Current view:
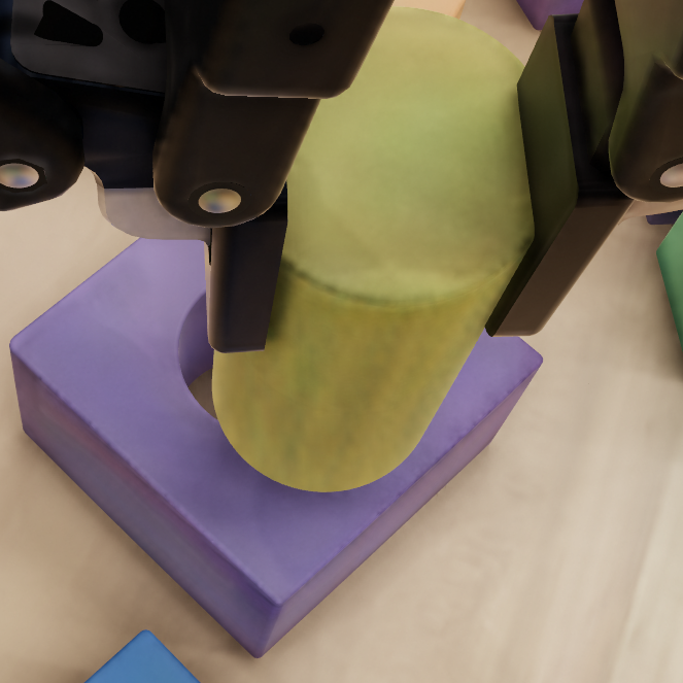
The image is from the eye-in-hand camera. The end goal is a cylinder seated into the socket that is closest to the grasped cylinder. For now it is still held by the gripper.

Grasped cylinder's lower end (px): (322, 387)
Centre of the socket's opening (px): (277, 350)
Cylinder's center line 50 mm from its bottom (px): (363, 253)
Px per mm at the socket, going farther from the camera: 4.4
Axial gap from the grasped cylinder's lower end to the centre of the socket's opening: 23.4 mm
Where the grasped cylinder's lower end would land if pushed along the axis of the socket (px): (304, 446)
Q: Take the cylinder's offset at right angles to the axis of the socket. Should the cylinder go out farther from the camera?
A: Yes
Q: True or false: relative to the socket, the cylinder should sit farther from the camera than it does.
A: True
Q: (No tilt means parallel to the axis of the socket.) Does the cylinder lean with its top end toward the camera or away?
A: toward
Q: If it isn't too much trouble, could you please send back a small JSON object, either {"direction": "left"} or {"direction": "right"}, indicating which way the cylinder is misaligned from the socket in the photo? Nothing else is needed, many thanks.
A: {"direction": "right"}
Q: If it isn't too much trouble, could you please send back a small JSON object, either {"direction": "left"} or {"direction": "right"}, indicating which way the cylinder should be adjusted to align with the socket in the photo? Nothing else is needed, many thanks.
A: {"direction": "left"}
